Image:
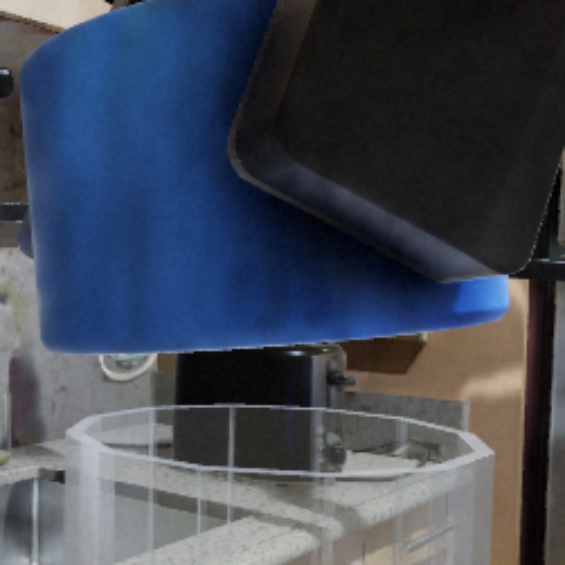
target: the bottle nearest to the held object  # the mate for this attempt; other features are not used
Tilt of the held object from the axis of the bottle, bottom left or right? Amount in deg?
Right, 6°
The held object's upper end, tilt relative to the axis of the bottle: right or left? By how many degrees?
Left, 6°
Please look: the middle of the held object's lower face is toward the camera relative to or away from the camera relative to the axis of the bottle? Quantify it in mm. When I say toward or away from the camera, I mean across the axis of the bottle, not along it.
Away, 5.4 mm
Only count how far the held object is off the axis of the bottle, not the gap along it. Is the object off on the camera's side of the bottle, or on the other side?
the other side
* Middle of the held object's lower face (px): (266, 337)
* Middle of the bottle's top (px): (269, 433)
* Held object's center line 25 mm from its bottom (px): (245, 66)
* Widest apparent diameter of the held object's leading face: 467 px
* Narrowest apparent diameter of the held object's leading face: 27 px
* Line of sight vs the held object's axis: 87°
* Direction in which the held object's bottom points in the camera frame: [0.09, 1.00, 0.04]
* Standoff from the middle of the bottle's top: 8.1 mm
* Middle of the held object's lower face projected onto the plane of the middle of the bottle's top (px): (264, 423)
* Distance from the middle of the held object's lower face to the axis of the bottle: 5.4 mm
